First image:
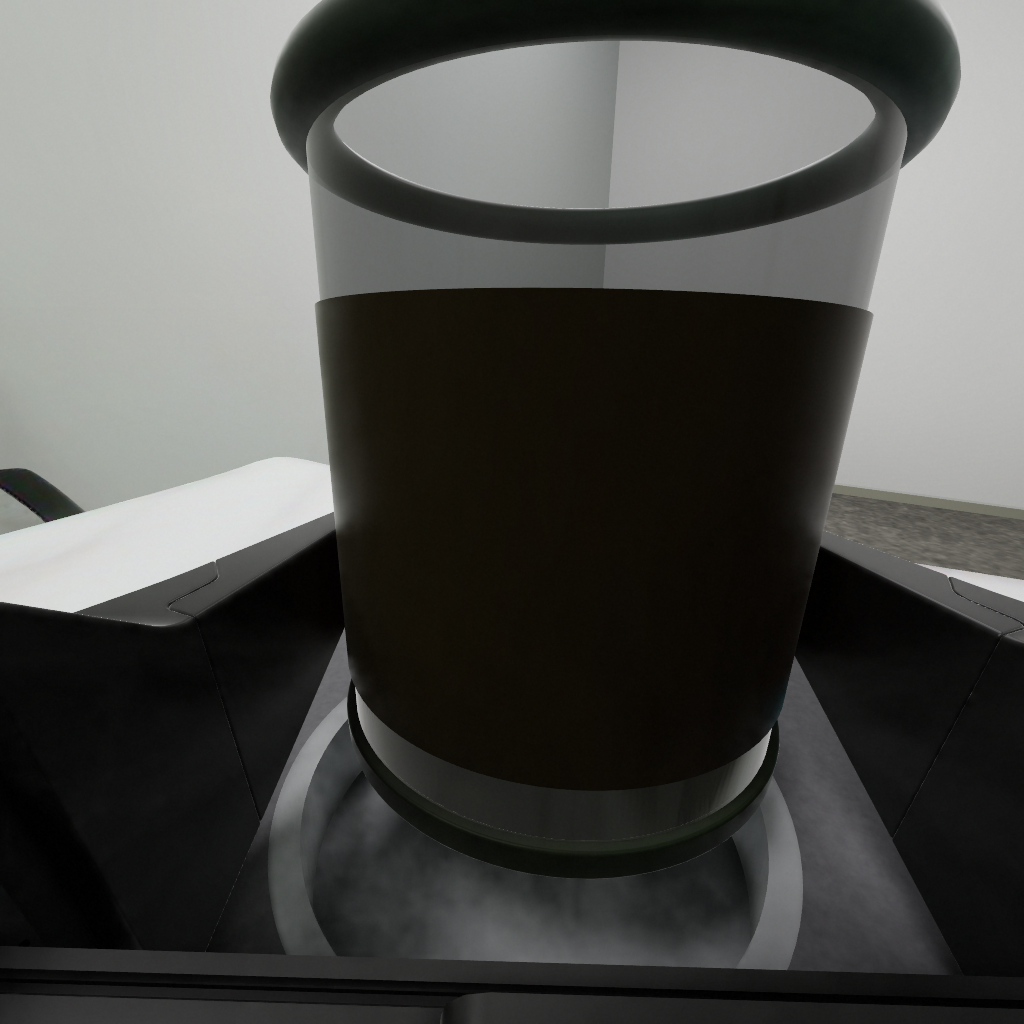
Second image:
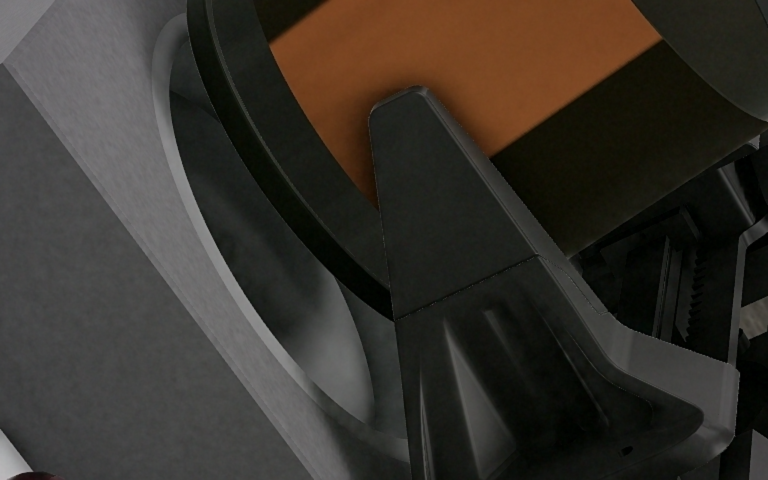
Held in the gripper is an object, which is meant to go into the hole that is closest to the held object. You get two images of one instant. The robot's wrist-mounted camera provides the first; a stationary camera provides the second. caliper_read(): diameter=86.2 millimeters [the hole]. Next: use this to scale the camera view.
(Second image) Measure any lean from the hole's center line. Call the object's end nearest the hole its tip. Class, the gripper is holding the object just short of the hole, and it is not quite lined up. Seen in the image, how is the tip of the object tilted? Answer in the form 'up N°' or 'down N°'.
down 4°
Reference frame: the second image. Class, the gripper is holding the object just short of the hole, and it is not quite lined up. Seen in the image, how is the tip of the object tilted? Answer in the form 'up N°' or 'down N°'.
down 4°
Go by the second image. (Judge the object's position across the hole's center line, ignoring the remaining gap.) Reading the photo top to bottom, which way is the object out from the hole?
Toward the top
